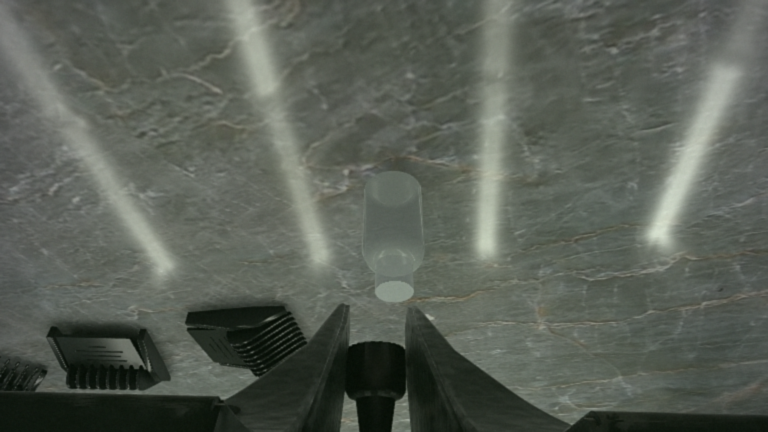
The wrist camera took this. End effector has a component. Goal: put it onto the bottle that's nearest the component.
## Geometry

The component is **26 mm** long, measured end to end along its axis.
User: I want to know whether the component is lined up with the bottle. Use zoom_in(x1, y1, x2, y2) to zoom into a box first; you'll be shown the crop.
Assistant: zoom_in(270, 152, 550, 432)
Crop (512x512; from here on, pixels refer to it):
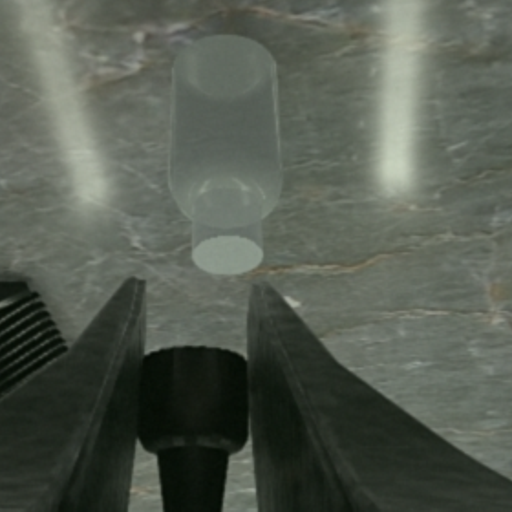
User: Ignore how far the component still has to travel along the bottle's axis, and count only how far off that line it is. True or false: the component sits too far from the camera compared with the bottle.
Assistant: False
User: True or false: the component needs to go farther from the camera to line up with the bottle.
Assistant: True
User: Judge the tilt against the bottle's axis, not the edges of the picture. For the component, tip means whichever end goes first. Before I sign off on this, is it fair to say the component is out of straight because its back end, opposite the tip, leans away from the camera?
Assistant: Yes
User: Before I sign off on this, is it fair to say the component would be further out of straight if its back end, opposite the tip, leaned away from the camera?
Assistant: Yes
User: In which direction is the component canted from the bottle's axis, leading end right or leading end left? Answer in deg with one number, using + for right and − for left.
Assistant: 0.1
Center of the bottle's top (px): [227, 256]
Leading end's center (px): [193, 361]
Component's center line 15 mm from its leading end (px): [192, 471]
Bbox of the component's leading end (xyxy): [140, 345, 247, 376]
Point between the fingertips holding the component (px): [195, 266]
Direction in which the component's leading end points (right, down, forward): [0.00, -0.86, 0.50]
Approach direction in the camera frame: [0.00, -0.75, 0.66]
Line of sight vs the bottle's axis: 56.6 degrees
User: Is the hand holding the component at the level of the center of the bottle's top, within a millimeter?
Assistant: No
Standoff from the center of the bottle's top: 23 mm
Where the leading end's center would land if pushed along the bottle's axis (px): [195, 226]
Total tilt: 11.1 degrees
